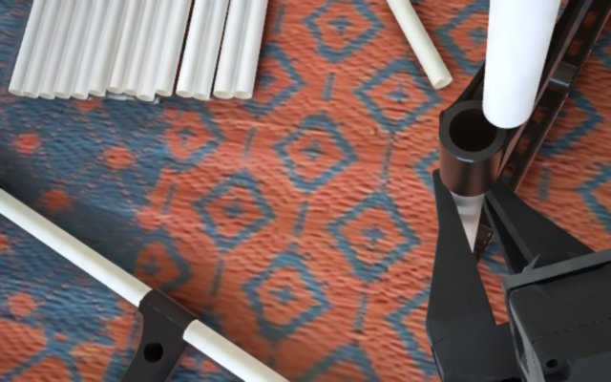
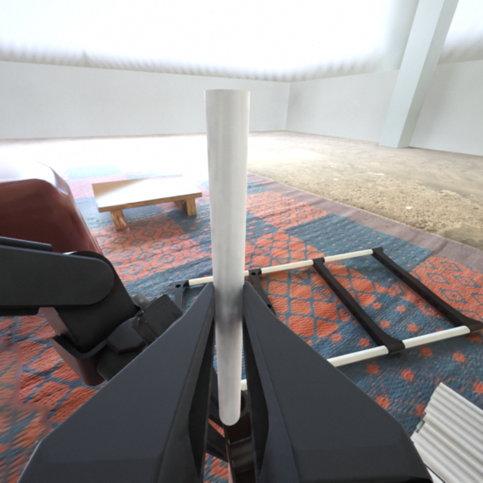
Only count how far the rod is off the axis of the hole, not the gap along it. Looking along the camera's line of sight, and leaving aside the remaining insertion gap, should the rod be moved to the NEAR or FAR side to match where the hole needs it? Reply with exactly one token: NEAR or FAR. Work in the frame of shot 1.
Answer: NEAR
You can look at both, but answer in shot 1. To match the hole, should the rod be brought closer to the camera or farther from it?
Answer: Closer
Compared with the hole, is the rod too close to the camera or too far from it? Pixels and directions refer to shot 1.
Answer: Too far
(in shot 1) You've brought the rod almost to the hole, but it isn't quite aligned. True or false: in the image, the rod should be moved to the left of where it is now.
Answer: True
